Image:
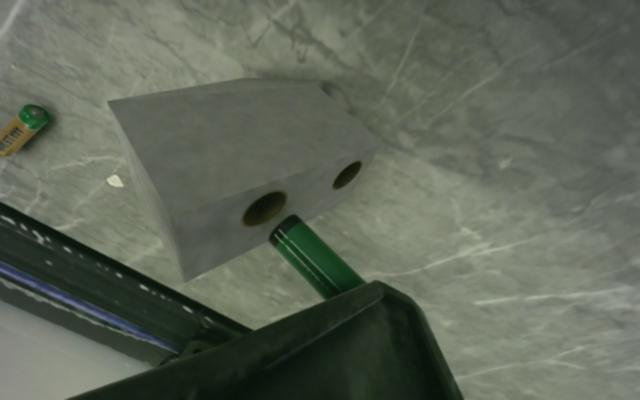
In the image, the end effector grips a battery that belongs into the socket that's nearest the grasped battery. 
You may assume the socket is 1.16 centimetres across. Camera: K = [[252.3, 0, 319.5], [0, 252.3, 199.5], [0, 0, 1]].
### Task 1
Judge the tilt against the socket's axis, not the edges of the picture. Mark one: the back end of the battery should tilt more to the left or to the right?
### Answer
left
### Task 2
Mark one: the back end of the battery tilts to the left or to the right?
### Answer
right
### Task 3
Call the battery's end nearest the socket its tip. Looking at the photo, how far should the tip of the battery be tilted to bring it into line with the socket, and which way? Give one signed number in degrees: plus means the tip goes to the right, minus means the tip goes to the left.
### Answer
7.6°
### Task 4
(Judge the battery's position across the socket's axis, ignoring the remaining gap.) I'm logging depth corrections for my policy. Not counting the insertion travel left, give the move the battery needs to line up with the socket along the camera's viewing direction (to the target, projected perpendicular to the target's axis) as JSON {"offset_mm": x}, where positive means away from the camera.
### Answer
{"offset_mm": -7}
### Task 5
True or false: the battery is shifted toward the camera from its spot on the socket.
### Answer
False
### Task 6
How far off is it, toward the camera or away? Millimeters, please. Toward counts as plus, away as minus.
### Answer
-7 mm
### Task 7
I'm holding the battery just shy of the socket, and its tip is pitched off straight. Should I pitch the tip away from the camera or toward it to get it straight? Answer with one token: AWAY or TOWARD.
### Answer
AWAY
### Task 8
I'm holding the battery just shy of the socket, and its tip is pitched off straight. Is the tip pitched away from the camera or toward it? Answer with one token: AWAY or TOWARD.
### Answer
TOWARD
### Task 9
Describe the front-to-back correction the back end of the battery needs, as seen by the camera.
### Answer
Leaning toward the camera
